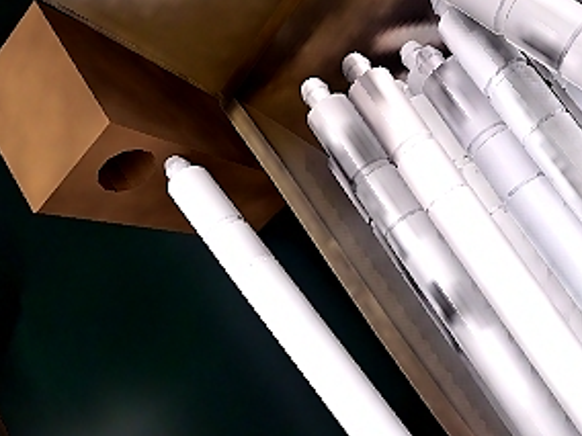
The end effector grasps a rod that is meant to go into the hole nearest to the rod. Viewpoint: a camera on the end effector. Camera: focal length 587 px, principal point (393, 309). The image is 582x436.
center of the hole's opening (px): (128, 171)
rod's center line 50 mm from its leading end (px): (272, 293)
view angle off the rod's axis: 47°
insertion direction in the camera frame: [-0.56, -0.80, 0.22]
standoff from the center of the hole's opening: 0.002 m
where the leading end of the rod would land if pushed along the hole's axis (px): (170, 158)

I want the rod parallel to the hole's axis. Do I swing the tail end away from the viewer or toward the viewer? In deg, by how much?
away, 9°

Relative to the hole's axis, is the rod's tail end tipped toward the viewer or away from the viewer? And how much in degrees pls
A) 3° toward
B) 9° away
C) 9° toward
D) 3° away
C

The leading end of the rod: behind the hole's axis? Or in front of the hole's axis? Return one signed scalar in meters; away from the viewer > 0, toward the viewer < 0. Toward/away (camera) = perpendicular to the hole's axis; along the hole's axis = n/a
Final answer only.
+0.004

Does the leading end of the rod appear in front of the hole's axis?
no

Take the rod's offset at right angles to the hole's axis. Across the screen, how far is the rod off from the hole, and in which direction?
11 mm to the right

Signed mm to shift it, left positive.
11 mm
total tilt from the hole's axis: 9°
